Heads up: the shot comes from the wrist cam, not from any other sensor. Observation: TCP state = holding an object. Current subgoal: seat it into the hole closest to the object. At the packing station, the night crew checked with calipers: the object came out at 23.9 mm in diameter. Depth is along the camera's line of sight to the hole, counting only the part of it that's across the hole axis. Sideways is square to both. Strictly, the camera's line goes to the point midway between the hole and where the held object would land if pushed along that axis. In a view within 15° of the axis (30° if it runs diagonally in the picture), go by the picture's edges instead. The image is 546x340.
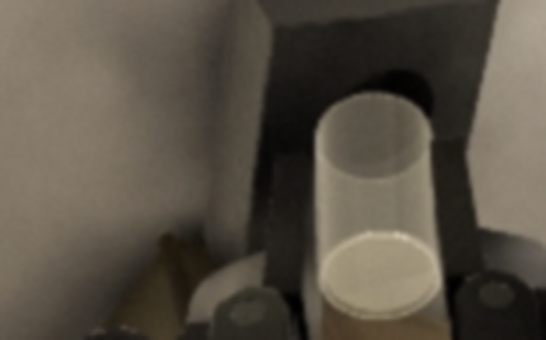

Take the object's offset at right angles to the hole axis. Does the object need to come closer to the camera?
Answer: No.
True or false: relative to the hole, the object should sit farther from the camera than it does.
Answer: True
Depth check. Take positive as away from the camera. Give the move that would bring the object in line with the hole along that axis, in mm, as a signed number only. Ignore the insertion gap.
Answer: +4.7
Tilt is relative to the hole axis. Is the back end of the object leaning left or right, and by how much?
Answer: Left, 20°
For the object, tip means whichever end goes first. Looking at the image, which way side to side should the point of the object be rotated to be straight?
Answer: Left
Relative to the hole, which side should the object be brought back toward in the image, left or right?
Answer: Right
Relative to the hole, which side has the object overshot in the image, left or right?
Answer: Left
